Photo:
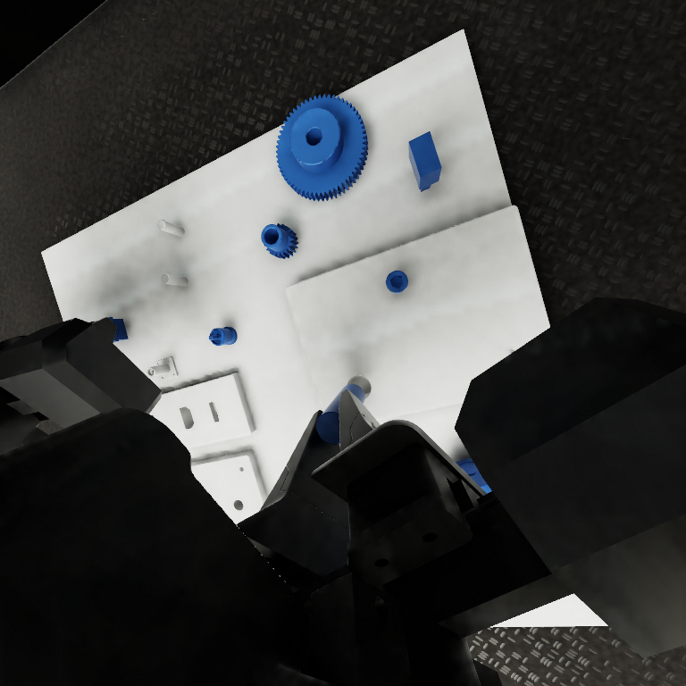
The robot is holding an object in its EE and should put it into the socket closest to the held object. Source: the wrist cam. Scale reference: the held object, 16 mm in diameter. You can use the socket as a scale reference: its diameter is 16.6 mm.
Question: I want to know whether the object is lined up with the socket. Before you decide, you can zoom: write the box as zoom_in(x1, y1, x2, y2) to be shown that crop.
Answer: zoom_in(300, 350, 400, 450)
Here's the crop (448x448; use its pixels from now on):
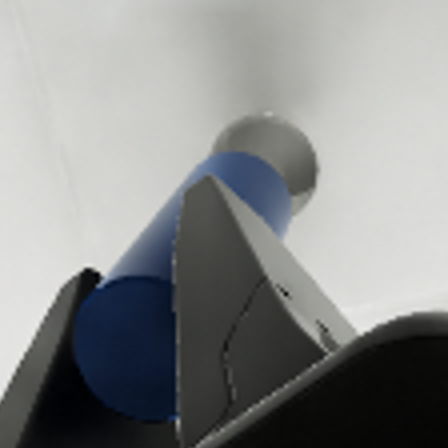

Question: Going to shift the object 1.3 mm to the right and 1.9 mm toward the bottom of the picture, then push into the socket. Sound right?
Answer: Not yet. That move goes the wrong way. Shift the object 1.3 mm to the right and 1.9 mm toward the top of the picture. Then slide it straight in.

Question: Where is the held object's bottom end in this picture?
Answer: (236, 205)

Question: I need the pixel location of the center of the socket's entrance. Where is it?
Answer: (262, 168)

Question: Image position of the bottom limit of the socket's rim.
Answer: (262, 223)

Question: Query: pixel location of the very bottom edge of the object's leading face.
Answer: (236, 260)

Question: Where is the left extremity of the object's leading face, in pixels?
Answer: (181, 201)

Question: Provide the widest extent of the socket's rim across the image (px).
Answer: 112 px

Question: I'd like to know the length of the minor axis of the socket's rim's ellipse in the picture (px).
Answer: 105 px

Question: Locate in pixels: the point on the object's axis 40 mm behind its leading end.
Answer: (165, 316)

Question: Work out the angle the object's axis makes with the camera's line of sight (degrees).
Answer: 21°

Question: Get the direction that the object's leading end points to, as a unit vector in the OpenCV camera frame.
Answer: [0.23, -0.12, 0.97]

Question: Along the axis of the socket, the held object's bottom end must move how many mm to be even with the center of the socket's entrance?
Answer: 13.8 mm

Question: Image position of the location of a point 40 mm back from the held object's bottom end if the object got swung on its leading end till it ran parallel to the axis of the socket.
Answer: (164, 307)

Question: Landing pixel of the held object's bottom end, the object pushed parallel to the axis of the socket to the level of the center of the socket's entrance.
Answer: (254, 180)
